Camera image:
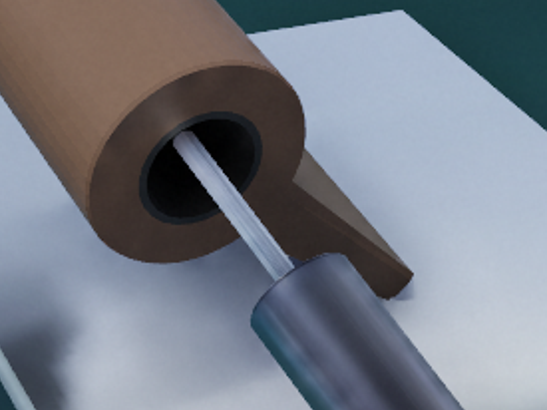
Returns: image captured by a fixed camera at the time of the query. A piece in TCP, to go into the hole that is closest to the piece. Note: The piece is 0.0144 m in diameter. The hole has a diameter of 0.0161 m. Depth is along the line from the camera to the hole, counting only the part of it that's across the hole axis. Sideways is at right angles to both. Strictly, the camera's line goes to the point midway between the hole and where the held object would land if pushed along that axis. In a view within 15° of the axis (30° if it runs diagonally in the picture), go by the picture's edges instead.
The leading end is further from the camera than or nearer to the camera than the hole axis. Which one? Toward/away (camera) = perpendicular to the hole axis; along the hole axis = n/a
nearer
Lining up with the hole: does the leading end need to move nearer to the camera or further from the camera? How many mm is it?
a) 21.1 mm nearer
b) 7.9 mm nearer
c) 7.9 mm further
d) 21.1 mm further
c
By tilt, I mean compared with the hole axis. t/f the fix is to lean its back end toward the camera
true
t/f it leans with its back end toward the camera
false
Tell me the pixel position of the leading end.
(181, 136)
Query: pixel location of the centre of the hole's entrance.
(201, 169)
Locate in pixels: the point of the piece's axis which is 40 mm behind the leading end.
(361, 374)
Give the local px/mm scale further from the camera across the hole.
5.2
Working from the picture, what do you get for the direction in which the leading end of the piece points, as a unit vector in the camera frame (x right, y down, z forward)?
[-0.59, -0.77, 0.26]
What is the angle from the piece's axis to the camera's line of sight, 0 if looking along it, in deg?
60°
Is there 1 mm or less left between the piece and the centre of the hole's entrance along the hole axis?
yes
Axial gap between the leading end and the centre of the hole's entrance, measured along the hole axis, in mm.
0.7 mm
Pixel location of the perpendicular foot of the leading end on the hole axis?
(204, 172)
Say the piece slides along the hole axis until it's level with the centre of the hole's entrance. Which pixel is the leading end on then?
(178, 133)
